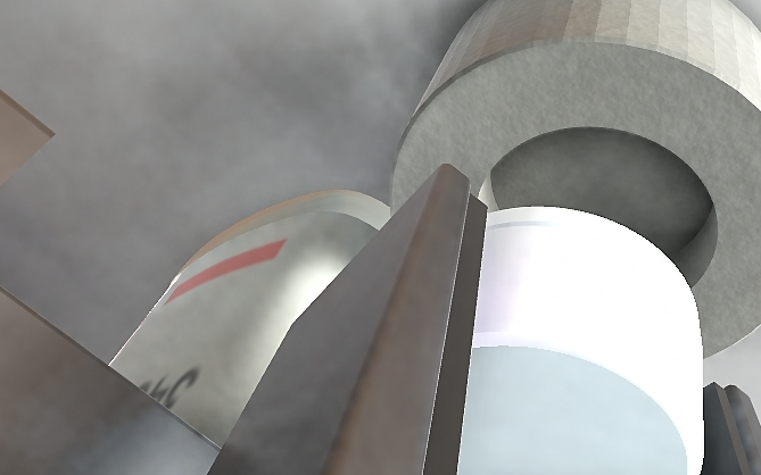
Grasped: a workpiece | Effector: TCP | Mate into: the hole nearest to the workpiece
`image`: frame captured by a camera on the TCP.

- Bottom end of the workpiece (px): (552, 323)
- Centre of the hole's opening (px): (595, 230)
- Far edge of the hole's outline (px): (579, 316)
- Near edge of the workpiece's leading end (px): (569, 208)
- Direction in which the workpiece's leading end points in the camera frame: [0.11, -0.52, 0.85]
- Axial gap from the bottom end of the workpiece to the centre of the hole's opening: 0.0284 m
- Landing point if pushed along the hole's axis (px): (576, 193)

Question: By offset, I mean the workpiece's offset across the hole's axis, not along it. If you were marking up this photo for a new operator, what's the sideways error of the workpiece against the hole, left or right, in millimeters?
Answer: Left, 3.9 mm

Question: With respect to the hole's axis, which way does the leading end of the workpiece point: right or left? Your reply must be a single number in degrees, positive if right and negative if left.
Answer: 0

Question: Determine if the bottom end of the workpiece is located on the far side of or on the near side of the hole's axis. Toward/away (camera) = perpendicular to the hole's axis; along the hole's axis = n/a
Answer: Near side

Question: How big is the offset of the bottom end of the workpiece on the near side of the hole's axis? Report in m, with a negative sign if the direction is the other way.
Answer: 0.0065
